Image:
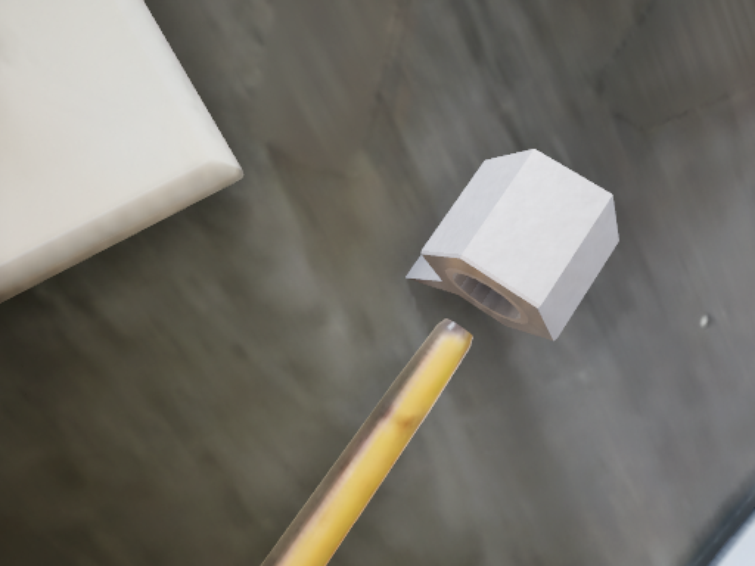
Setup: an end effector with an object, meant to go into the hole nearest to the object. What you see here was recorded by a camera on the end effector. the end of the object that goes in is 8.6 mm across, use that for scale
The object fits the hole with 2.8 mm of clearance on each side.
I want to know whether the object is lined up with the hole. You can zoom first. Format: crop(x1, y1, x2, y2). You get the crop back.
crop(330, 260, 610, 540)
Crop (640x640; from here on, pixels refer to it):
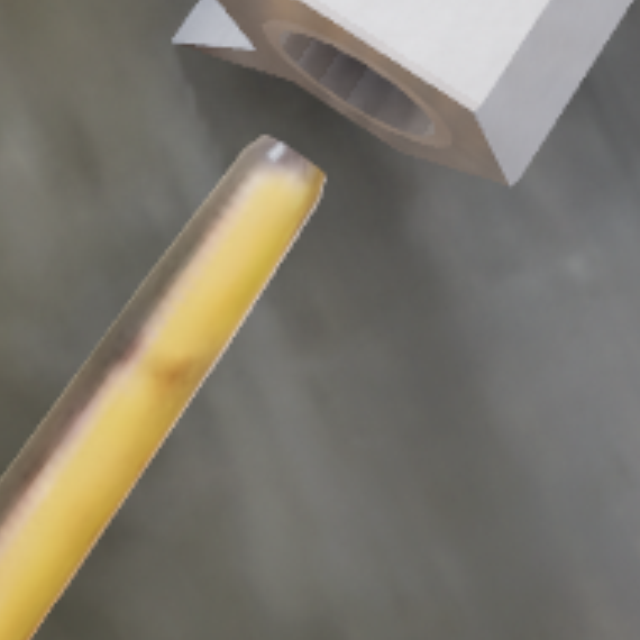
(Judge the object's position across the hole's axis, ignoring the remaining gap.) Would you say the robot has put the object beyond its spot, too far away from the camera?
Yes
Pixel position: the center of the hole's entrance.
[354, 84]
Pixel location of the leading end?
[294, 156]
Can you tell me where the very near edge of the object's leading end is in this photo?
[297, 151]
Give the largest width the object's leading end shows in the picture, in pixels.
86 px
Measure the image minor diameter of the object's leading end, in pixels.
10 px
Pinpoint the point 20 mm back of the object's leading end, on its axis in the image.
[158, 351]
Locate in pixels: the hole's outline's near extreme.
[367, 65]
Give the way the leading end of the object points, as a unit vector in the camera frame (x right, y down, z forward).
[0.58, -0.81, 0.10]
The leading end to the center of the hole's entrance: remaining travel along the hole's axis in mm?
6.5 mm
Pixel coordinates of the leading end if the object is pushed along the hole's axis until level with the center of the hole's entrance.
[336, 93]
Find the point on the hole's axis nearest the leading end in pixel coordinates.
[309, 151]
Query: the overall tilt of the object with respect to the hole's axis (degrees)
2 degrees
